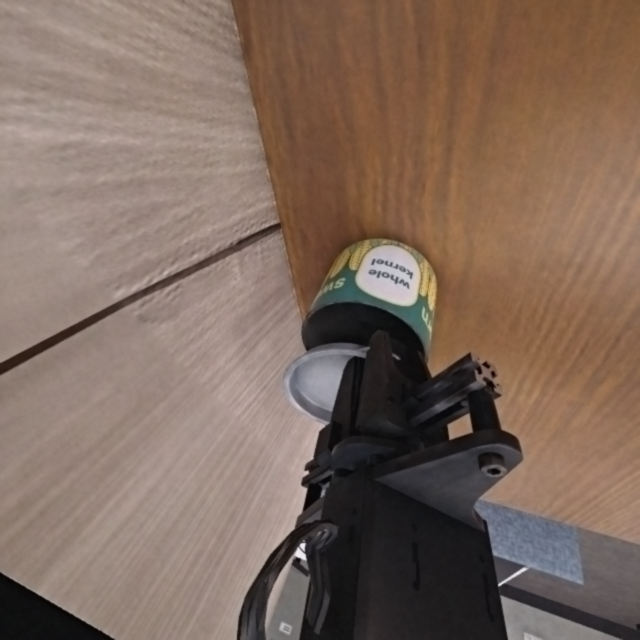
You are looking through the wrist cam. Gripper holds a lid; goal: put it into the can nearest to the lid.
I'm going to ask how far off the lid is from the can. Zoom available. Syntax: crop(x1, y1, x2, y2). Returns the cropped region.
crop(210, 250, 440, 480)
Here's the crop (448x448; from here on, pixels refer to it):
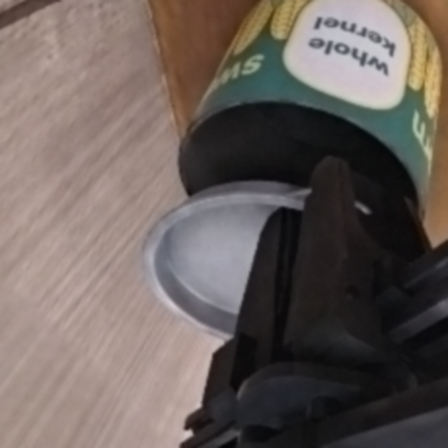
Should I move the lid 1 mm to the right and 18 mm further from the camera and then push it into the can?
No. That move goes the wrong way. Swing the lid's rear end 9 degrees to the left and 5 degrees further from the camera, pivoting on its leading end. Move the lid 1 mm to the right and 18 mm nearer to the camera. Then slide it straight in.
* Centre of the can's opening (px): (294, 193)
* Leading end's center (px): (268, 256)
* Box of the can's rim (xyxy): [184, 101, 419, 265]
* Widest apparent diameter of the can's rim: 241 px
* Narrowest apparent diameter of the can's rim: 152 px
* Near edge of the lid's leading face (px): (290, 182)
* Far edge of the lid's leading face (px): (251, 314)
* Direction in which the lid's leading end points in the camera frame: [0.16, -0.66, 0.74]
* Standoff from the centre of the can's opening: 9 mm
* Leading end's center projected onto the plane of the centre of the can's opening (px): (276, 230)
